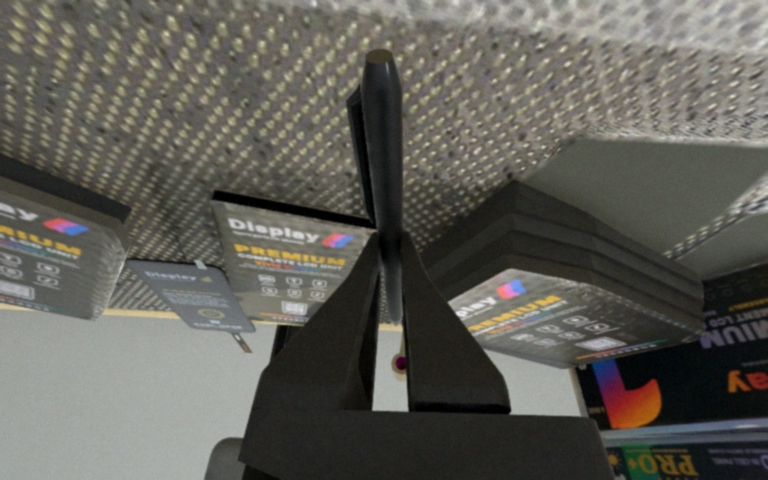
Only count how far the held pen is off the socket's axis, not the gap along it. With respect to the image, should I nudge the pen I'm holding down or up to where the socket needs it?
down

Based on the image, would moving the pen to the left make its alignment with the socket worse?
Yes
